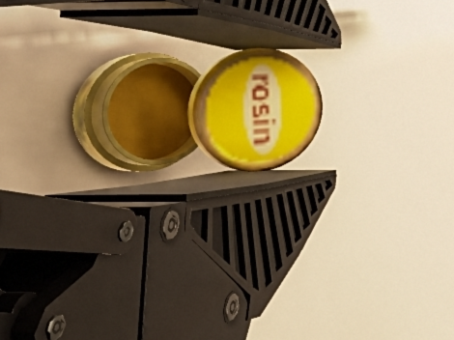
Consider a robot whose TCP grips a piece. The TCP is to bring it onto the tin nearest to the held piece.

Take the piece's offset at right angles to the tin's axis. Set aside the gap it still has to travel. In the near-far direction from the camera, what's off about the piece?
It's too far from the camera.

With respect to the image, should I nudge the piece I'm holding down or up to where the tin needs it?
up

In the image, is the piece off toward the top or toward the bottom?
Bottom

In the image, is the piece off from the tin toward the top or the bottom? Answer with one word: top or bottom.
bottom

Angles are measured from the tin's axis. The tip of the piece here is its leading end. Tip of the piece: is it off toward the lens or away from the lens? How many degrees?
Away from the lens, 17°
